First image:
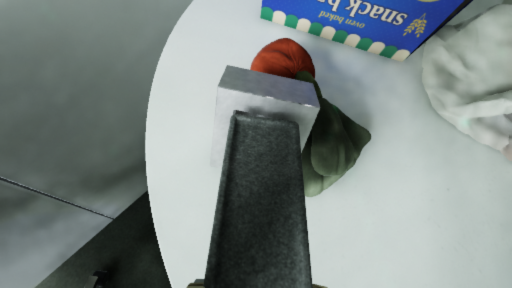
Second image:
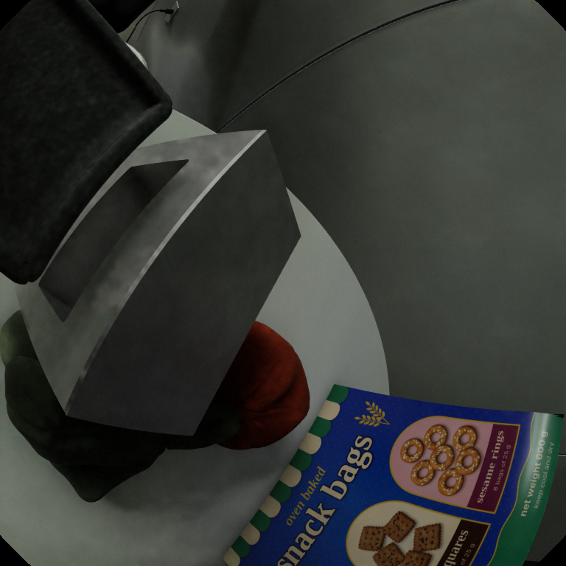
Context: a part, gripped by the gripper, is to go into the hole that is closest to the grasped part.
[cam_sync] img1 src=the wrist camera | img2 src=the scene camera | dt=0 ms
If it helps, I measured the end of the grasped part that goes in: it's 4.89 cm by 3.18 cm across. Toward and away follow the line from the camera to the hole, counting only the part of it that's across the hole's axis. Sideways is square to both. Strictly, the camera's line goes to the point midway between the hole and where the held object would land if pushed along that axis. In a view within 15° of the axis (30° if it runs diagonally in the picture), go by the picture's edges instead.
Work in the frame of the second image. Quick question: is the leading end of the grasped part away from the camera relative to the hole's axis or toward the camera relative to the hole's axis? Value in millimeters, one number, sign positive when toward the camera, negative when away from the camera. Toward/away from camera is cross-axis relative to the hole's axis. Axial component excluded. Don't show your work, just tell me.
9.2
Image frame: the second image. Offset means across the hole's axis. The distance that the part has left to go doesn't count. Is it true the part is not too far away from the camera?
Yes
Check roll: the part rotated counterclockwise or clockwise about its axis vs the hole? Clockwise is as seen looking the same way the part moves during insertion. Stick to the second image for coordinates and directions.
Counterclockwise
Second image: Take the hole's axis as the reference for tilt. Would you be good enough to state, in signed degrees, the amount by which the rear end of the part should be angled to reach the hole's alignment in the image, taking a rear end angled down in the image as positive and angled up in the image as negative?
-6°
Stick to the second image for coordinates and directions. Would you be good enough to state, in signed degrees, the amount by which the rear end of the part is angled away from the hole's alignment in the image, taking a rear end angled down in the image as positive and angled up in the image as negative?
+6°
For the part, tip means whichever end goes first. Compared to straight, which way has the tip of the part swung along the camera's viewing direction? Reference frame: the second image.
Toward the camera
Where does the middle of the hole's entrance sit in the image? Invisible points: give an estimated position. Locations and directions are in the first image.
[261, 133]
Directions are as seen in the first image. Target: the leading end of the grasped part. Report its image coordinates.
[262, 131]
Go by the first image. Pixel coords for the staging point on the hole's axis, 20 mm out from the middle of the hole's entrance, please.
[260, 149]
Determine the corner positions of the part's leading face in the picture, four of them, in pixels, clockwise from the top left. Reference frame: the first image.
[233, 112], [297, 120], [287, 147], [231, 140]
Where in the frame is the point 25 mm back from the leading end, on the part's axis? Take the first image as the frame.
[261, 158]
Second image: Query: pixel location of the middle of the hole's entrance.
[99, 224]
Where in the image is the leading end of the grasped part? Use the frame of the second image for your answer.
[90, 196]
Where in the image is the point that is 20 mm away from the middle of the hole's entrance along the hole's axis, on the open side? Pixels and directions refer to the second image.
[54, 173]
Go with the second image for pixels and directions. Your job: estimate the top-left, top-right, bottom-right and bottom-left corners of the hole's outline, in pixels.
[131, 166], [190, 159], [63, 326], [37, 283]
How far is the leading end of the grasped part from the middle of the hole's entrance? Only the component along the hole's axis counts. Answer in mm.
10.0 mm
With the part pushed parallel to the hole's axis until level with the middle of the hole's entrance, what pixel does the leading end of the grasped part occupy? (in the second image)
[115, 224]
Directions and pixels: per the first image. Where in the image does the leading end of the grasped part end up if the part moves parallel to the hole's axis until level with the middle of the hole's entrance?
[263, 123]
